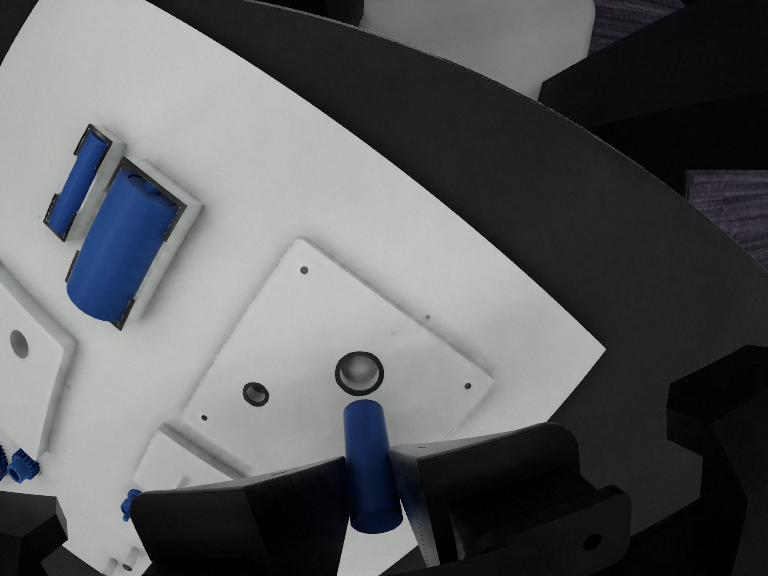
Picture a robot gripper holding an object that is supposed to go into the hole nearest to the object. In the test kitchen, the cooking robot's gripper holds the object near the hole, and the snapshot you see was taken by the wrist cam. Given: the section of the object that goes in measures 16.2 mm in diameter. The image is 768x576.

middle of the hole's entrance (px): (359, 373)
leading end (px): (363, 413)
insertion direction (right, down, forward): [-0.07, -0.22, 0.97]
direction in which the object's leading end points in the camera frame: [-0.12, -0.45, 0.89]
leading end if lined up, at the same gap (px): (359, 400)
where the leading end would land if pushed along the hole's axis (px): (362, 385)
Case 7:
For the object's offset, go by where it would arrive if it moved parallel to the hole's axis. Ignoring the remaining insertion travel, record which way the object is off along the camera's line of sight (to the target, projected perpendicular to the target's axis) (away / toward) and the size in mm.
Away, 6.1 mm
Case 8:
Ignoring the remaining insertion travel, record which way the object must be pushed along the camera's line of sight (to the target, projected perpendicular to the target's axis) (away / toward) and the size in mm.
Toward, 6.1 mm
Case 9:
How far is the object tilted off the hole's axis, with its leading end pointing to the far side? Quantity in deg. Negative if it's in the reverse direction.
-13.9
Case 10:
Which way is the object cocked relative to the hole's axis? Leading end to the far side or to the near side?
near side
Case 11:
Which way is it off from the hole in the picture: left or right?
Right
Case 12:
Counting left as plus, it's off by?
-1.2 mm
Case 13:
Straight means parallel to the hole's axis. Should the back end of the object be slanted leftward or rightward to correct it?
It should be slanted leftward.
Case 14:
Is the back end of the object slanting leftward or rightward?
It slants rightward.
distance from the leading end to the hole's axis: 6.2 mm
